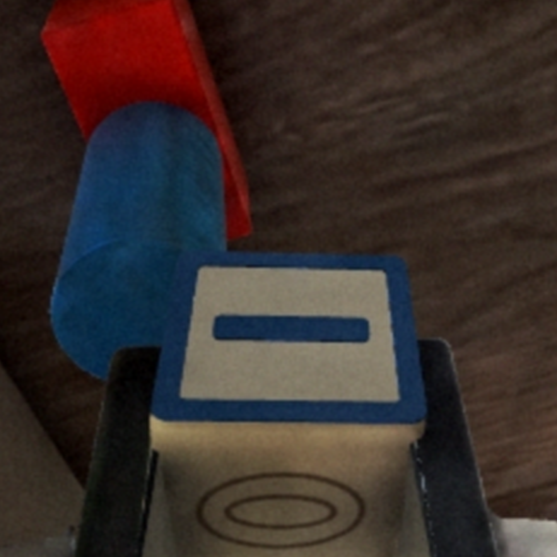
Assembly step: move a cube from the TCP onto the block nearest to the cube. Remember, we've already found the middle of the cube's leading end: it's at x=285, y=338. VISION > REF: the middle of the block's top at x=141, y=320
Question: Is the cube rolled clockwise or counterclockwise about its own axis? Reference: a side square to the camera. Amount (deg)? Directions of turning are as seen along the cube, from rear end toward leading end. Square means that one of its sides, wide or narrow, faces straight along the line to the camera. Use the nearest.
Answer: clockwise, 4°
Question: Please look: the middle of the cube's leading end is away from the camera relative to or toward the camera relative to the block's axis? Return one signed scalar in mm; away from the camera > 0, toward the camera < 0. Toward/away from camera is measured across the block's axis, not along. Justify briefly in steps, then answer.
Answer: Leading end at x=285, y=338, block at x=141, y=320
Gap along the axis ≈ 23.5 mm
Pushed straight on, it lands at x=274, y=251
Its miss has a component of 67.3 px toward the camera
Scale that way ≈ 5.14 px/mm
Offset = 67.3 / 5.14 = 13.1 mm
So: -13.1
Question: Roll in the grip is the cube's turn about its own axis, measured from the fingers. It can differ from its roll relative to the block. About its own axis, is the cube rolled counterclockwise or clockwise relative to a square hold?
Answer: clockwise
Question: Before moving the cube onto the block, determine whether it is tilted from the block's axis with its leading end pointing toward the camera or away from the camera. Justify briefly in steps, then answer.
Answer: Leading end at x=285, y=338
20 mm back along its center line: x=287, y=449
If it were straight, that would be at x=298, y=434
The difference has a component of 15.0 px away from the camera
At about 6.11 px/mm, that's 15.0 / 6.11 = 2.5 mm
Its rear end leans asin(2.5 / 20) = 7° that way, so its leading end points toward the camera
So: toward
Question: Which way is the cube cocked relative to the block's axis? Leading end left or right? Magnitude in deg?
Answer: right, 3°
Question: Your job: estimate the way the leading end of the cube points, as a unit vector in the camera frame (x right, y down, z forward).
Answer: [-0.04, -0.64, 0.77]
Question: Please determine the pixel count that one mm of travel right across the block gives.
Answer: 6.1
